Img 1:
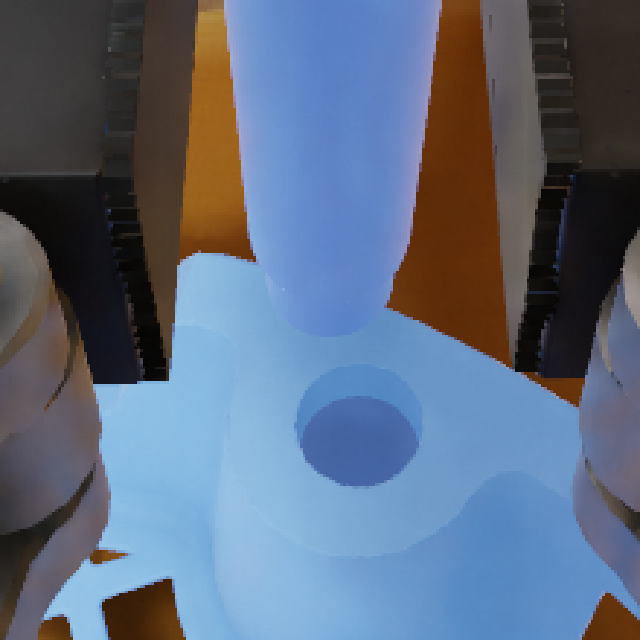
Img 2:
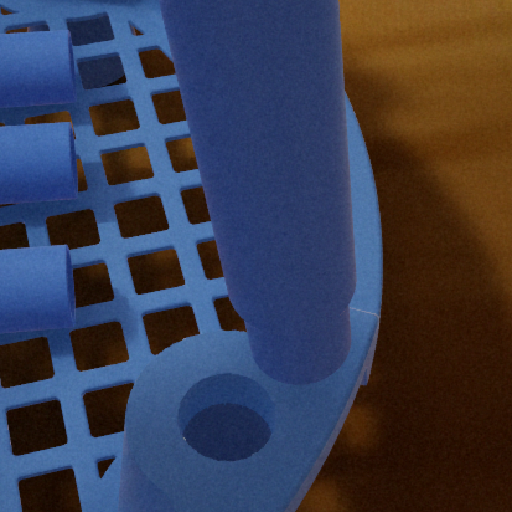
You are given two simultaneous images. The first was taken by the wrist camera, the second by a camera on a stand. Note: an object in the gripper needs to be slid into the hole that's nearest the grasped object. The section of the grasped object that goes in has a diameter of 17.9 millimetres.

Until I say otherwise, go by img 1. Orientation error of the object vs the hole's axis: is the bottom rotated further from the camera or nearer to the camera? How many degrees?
Further, 8 deg
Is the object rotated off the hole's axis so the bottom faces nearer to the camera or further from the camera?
Further
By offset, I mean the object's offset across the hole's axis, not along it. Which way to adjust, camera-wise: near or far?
Near.
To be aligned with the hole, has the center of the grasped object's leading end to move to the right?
Yes
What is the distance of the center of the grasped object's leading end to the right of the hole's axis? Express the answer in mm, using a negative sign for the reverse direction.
-3.8
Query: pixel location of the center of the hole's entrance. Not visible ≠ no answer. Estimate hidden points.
(359, 423)
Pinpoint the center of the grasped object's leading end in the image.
(329, 277)
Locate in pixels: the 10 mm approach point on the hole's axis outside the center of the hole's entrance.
(358, 396)
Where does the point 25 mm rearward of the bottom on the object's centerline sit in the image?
(330, 211)
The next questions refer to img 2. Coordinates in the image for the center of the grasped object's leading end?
(300, 343)
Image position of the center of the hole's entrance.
(227, 416)
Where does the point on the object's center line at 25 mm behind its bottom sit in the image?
(289, 263)
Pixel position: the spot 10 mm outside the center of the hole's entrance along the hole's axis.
(227, 390)
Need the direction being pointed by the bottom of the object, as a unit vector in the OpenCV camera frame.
[0.11, 0.55, 0.83]
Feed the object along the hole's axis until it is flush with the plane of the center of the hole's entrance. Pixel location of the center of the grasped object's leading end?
(294, 401)
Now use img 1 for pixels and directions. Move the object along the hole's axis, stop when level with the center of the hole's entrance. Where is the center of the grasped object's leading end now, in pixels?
(332, 342)
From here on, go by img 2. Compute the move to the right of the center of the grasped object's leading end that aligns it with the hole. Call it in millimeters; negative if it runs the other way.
-12.8
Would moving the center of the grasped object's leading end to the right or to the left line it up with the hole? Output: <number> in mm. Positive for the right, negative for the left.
-12.8
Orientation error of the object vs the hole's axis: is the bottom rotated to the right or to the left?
Right
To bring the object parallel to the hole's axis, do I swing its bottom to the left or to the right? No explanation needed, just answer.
Left
